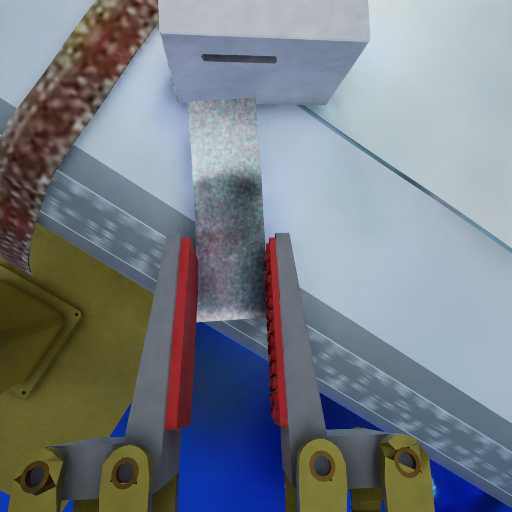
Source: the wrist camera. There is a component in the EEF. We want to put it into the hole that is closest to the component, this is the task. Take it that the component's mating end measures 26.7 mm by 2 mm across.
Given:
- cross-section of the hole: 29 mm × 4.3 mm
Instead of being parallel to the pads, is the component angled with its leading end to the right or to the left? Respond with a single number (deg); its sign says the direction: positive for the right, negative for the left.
-2
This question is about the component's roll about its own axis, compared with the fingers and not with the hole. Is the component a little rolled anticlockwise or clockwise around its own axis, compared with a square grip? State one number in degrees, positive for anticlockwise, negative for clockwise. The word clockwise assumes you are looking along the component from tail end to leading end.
1
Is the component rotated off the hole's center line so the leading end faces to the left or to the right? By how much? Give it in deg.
0 deg
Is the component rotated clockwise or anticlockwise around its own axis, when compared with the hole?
anticlockwise
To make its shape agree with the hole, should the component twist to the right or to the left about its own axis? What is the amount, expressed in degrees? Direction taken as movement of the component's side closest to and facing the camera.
right, 6 deg
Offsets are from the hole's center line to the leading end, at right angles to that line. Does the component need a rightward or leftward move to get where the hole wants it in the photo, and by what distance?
Rightward, 7.9 mm
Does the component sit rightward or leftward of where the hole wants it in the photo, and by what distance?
Leftward, 7.9 mm
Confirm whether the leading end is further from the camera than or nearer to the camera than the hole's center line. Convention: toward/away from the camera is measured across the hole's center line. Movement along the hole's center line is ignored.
further
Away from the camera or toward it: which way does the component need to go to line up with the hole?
toward
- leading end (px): [221, 99]
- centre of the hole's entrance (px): [239, 58]
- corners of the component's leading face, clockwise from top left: [188, 99], [254, 97], [254, 99], [188, 101]
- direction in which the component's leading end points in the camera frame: [-0.05, -1.00, 0.02]
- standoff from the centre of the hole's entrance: 0.0141 m
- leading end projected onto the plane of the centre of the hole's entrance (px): [219, 63]
